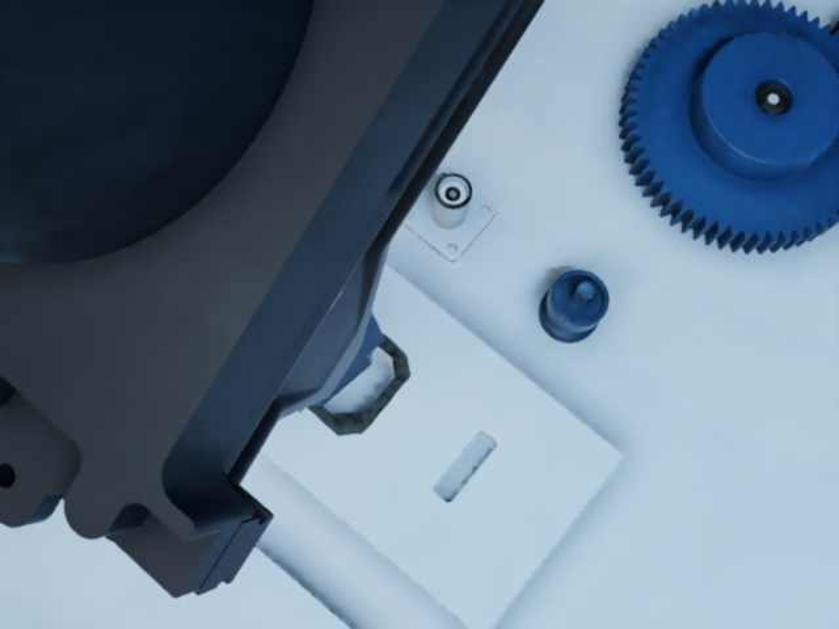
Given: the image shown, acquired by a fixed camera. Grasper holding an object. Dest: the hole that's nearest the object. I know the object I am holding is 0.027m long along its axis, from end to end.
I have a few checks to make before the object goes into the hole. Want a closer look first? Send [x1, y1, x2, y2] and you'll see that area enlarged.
[220, 240, 450, 470]
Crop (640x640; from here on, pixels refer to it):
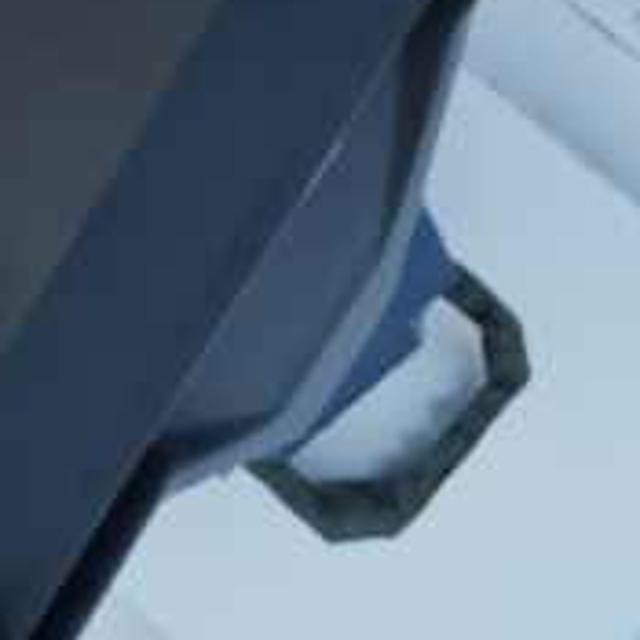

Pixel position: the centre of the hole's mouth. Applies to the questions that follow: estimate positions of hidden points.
x=391, y=399

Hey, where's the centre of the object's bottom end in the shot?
x=319, y=364

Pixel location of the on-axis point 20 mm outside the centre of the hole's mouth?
x=392, y=348

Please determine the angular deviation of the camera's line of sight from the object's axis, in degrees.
21

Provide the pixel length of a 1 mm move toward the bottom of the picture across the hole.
12.5

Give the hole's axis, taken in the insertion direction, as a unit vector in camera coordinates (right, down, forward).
[-0.05, 0.24, 0.97]

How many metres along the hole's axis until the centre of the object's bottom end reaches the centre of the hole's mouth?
Can't tell exactly from nearly end-on: roughly 0.0050 to 0.0300 m. A look from the side would settle it.

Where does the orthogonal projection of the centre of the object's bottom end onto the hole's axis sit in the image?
x=392, y=342

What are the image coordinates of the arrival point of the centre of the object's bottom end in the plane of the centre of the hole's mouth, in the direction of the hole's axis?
x=324, y=419

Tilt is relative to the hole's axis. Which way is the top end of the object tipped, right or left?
It's tipped left.

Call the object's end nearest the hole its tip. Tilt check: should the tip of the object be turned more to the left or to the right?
left

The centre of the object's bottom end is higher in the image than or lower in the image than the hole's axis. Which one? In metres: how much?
0.0017 m lower

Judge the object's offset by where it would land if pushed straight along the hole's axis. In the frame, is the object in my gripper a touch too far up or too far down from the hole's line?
down

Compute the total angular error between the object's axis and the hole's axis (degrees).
12

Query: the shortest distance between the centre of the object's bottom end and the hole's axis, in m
0.0055
